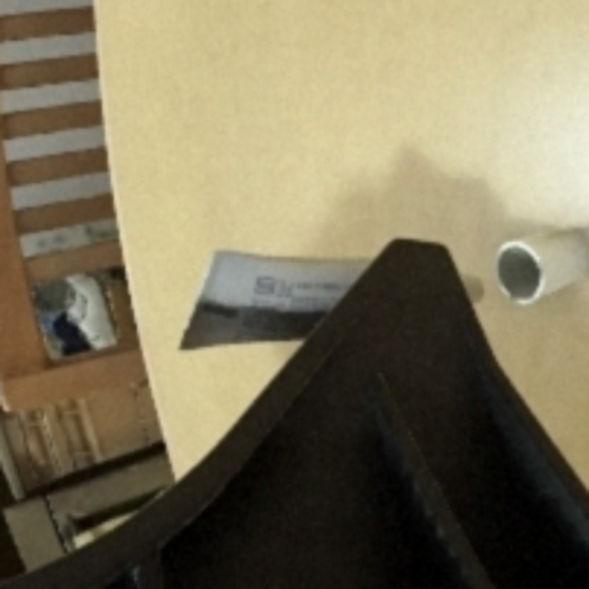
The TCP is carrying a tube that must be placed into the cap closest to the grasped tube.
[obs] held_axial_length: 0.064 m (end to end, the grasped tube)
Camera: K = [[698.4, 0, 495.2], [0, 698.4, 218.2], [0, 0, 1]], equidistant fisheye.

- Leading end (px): (474, 289)
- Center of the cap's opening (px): (518, 272)
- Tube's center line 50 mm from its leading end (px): (268, 301)
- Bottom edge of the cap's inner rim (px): (528, 298)
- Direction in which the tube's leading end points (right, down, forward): [0.69, 0.02, 0.72]
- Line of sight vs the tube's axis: 46°
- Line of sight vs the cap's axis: 43°
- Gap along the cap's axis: 14 mm
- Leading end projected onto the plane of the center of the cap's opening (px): (517, 273)
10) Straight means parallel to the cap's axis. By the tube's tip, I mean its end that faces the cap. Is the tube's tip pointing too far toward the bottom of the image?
Yes
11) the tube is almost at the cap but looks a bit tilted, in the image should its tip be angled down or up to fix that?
its tip should be angled up.
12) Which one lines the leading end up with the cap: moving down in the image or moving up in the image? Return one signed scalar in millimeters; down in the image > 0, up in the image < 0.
0
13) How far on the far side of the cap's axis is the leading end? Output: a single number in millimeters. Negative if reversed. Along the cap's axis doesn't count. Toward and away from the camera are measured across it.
0
